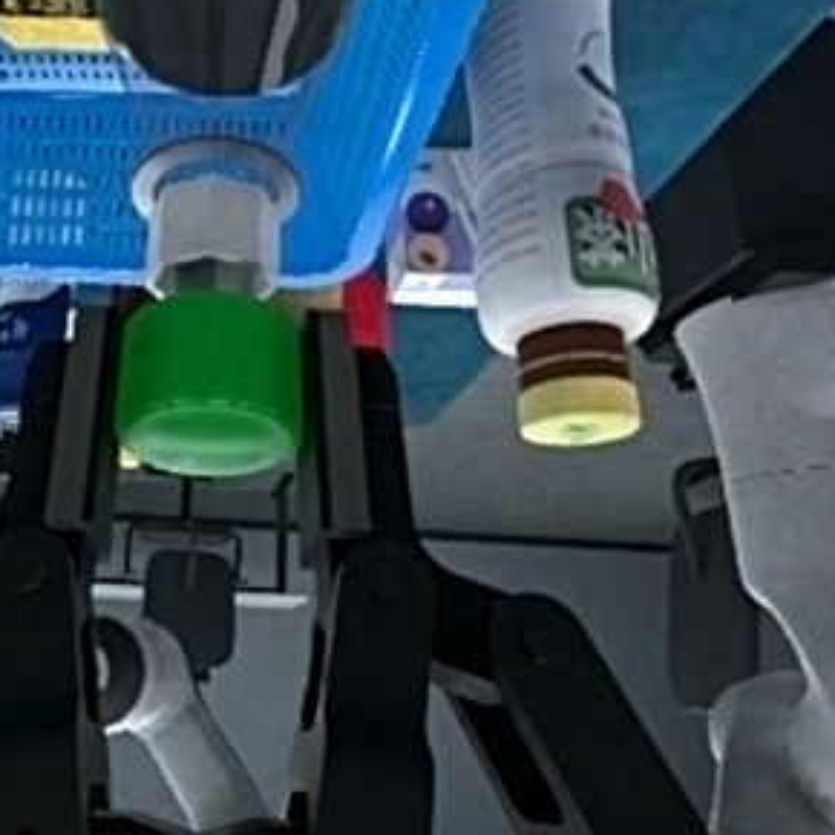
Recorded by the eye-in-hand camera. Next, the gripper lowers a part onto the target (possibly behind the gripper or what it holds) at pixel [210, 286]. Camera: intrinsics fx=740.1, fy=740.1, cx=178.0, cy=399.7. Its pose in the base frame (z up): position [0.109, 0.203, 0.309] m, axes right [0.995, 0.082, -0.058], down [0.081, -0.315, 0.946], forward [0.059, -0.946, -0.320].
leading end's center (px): [211, 343]
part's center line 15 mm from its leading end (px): [208, 420]
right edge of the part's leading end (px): [299, 346]
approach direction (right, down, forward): [0.06, -0.95, 0.32]
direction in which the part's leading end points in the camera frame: [0.05, -0.88, 0.47]
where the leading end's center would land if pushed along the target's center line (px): [214, 266]
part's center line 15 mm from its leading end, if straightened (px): [207, 426]
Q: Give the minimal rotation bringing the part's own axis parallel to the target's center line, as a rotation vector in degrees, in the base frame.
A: [9, 0, 0]
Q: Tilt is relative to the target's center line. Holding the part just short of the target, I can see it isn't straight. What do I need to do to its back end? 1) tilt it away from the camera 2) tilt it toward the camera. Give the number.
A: 1
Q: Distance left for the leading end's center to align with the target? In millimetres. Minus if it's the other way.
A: 1
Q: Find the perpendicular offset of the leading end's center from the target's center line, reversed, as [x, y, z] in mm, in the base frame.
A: [0.2, -7.6, 0.0]
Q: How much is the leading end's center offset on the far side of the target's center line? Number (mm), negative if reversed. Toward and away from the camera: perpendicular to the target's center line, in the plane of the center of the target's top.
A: -8
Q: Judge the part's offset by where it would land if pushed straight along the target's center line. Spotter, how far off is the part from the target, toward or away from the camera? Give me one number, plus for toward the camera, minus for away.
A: +8 mm
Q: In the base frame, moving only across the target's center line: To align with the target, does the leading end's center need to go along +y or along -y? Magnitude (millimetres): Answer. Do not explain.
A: -y, 8 mm
